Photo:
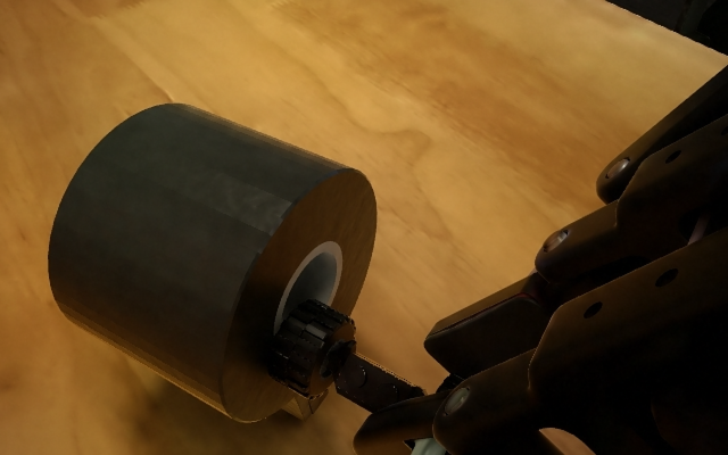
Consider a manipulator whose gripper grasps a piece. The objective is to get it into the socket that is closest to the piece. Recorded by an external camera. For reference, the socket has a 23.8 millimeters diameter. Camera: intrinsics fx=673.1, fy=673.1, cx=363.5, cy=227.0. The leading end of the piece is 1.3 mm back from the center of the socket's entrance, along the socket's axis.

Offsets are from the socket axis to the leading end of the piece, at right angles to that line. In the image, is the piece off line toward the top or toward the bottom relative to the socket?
Toward the bottom
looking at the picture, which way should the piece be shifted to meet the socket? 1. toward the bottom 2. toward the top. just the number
2
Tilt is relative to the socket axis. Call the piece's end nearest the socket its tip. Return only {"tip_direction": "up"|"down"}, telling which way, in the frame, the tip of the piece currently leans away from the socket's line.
{"tip_direction": "up"}
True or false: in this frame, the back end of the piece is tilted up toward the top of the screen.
False
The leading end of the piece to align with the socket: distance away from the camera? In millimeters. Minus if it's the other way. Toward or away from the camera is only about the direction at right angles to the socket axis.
+2
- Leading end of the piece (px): (292, 337)
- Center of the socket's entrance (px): (310, 297)
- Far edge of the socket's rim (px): (325, 306)
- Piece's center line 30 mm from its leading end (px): (402, 398)
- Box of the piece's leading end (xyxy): [264, 297, 318, 377]
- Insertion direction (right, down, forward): [-0.86, -0.36, 0.36]
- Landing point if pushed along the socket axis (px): (288, 335)
